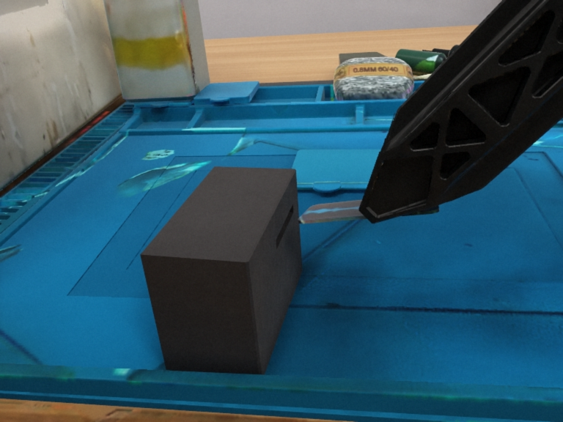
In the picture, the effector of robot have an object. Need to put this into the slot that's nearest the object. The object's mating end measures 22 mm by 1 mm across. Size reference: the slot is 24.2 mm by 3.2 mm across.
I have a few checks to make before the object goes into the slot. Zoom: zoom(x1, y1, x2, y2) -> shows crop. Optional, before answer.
zoom(250, 120, 400, 270)
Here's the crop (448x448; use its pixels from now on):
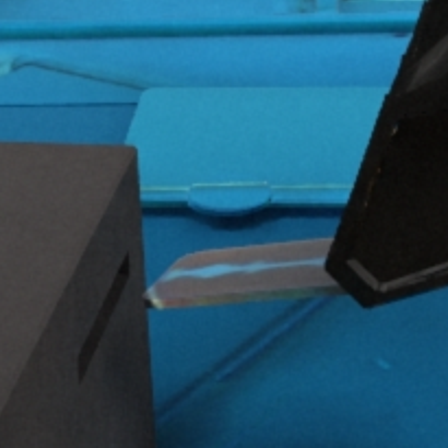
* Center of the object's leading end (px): (160,280)
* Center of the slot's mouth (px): (105,314)
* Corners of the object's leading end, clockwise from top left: (133,300), (183,253), (184,261), (135,309)
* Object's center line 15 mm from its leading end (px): (301,267)
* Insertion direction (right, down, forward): [-0.97, -0.05, 0.24]
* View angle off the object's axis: 73°
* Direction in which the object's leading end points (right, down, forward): [-0.94, 0.09, 0.33]
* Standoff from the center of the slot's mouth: 6.7 mm
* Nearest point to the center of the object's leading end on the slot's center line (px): (166,317)
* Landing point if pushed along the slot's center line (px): (98,276)
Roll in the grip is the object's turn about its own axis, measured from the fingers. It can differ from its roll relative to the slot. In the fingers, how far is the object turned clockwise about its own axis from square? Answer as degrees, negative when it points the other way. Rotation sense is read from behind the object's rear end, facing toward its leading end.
-1
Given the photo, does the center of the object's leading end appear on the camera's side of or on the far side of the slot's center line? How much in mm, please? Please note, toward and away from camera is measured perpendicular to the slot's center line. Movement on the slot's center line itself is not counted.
Camera's side, 4.0 mm
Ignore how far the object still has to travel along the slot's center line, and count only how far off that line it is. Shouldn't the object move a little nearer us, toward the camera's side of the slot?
No
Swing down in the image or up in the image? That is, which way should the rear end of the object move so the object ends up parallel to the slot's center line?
Down
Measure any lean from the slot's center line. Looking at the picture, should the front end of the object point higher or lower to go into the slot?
higher
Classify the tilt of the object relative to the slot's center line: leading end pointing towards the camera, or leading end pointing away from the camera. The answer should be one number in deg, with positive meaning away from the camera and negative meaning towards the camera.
6
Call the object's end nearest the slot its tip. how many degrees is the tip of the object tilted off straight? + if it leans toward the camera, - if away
-6°
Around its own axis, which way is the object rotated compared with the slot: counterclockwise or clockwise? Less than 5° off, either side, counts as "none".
Clockwise
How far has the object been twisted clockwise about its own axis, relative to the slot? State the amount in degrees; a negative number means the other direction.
14
